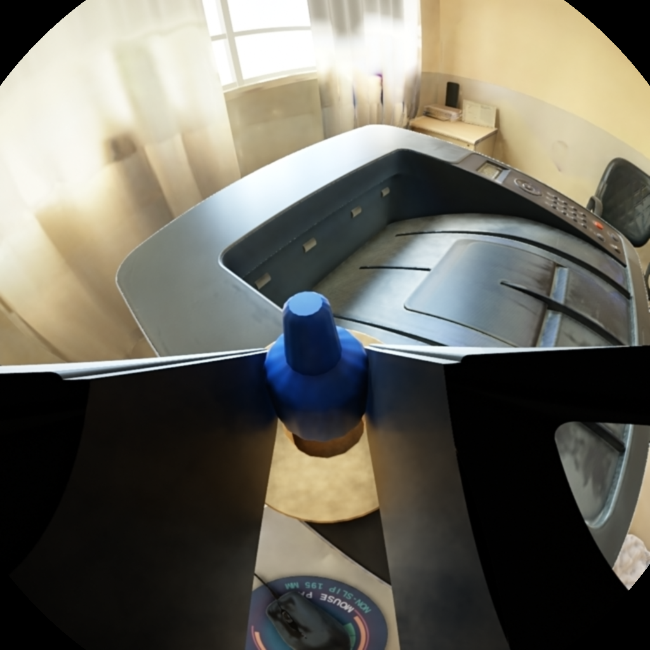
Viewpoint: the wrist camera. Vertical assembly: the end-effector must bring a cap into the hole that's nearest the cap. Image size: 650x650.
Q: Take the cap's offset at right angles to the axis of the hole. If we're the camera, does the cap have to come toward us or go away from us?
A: away from us
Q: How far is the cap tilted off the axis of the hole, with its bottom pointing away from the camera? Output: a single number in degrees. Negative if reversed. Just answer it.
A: -5
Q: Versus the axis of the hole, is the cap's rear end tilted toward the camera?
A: No
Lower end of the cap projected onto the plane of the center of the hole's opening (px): (327, 422)
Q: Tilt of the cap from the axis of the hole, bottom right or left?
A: Left
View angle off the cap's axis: 26 degrees
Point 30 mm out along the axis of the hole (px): (312, 371)
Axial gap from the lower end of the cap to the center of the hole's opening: 21.9 mm
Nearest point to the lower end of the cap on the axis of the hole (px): (316, 387)
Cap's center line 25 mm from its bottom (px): (307, 317)
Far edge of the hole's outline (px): (314, 377)
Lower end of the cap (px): (320, 396)
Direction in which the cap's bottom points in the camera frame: [0.06, 0.65, 0.76]
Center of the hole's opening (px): (323, 415)
